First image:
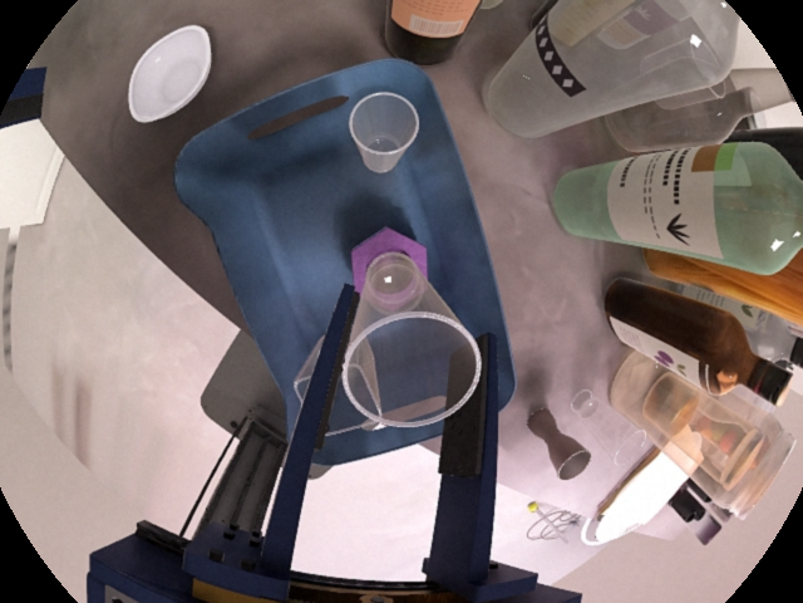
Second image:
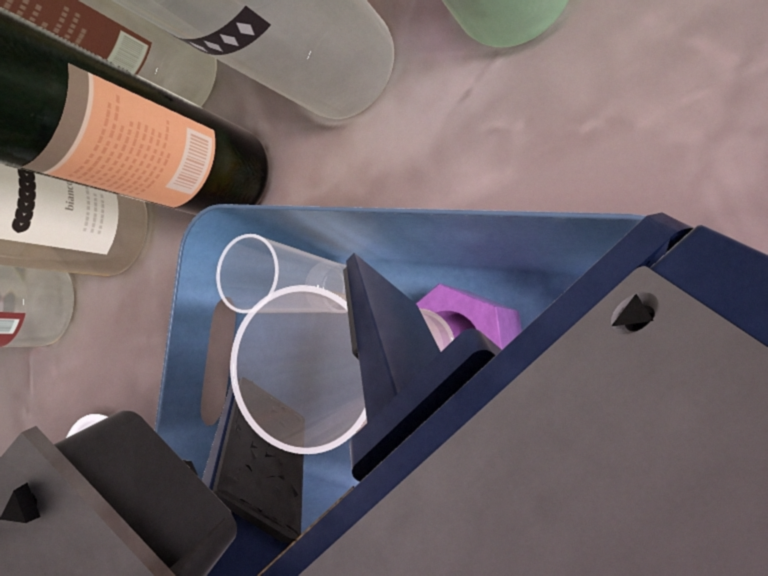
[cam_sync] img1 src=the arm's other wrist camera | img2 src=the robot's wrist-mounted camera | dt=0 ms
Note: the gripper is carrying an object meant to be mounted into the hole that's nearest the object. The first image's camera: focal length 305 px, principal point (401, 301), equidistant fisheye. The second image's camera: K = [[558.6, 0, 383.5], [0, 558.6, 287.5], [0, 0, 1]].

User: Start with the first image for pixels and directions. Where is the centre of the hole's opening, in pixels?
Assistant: (390, 270)
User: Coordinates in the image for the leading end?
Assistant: (392, 278)
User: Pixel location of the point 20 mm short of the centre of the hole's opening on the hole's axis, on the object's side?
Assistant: (391, 275)
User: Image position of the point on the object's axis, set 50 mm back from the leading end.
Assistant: (399, 309)
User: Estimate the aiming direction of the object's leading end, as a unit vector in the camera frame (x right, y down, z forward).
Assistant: [-0.09, -0.37, 0.92]
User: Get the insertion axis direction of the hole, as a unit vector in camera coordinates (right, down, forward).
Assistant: [-0.09, -0.25, 0.96]
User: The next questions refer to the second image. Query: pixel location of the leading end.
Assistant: (418, 346)
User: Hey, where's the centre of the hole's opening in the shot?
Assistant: (446, 346)
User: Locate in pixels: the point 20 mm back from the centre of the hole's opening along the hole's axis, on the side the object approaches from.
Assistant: (430, 346)
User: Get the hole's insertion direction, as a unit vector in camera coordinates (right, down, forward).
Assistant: [0.47, 0.09, 0.88]
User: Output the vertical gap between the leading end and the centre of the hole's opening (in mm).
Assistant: 32 mm
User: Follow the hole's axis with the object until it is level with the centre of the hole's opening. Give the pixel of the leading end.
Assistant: (445, 346)
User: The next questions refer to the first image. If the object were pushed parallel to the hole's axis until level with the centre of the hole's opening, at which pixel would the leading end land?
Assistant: (390, 270)
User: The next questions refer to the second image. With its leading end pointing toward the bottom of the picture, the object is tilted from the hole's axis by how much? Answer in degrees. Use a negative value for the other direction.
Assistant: -3
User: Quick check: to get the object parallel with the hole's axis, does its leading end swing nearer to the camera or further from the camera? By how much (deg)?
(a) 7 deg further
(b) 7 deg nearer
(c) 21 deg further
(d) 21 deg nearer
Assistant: b
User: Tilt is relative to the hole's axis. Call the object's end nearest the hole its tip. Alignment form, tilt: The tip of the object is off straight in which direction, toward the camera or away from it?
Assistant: The tip is off straight by 7° away from the camera.
